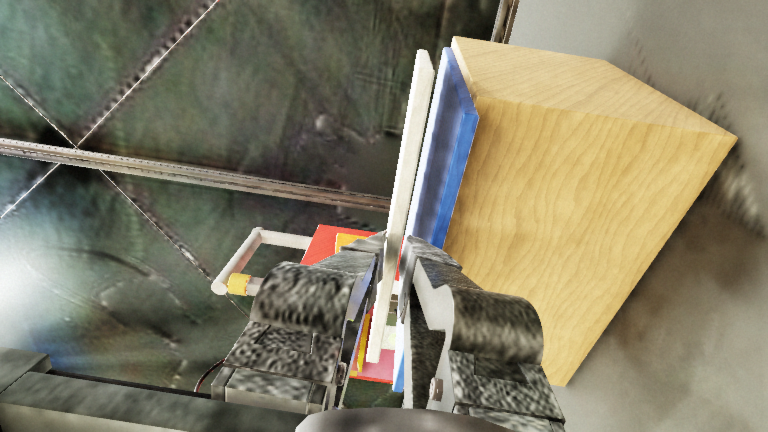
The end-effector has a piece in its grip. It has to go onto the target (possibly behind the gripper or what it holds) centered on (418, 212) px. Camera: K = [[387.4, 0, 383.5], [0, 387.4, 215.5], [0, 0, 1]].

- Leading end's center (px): (405, 196)
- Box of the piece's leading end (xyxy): [377, 50, 435, 365]
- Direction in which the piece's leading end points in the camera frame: [0.99, 0.17, -0.01]
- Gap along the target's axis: 11.5 mm
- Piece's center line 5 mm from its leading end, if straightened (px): (395, 195)
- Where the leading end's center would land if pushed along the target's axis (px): (427, 200)
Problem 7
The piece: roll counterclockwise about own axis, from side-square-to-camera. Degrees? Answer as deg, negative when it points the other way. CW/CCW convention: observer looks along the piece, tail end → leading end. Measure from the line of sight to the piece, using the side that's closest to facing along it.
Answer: -23
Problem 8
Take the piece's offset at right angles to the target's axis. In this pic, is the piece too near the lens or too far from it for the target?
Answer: Too near
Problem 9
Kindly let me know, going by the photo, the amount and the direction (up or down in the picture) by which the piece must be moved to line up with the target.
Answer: Down, 7.5 mm
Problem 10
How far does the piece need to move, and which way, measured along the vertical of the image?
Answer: 7.5 mm toward the bottom
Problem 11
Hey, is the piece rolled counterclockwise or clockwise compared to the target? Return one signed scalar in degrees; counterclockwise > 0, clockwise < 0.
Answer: 6
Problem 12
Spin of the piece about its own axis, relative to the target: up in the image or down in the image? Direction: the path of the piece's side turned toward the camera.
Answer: Up
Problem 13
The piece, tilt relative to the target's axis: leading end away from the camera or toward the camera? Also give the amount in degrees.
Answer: Toward, 1°
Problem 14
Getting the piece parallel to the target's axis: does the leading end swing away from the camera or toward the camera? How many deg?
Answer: Away, 1°
